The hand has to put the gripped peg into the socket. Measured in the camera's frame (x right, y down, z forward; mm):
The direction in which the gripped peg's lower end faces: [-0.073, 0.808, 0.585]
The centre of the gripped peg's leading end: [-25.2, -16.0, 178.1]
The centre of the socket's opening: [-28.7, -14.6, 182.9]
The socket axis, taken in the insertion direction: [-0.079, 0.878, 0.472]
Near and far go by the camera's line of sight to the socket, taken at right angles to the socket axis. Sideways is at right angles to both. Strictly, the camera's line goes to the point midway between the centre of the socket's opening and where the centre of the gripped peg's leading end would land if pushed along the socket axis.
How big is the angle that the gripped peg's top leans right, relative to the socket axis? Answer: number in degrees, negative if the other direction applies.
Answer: -1
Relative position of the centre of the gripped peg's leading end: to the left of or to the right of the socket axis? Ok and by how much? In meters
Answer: Right, 0.0027 m
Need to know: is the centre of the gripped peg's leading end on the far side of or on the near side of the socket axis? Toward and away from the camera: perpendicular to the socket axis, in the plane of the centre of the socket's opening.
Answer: Near side
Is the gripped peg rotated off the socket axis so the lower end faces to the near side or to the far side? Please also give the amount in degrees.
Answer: Far side, 8°
